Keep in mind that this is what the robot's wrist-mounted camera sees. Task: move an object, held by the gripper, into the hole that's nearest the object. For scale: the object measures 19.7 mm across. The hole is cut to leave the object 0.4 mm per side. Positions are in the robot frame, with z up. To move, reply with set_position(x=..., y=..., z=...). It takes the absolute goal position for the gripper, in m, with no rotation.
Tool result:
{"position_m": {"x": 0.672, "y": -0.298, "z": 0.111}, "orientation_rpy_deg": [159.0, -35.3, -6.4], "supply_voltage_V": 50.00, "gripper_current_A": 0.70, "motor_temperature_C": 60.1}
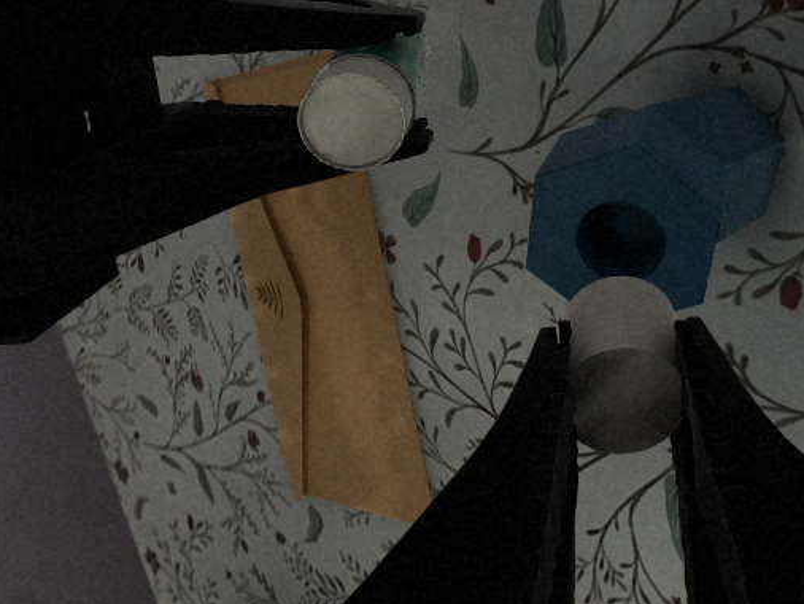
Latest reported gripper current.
0.70 A
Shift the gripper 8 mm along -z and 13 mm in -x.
set_position(x=0.659, y=-0.298, z=0.103)
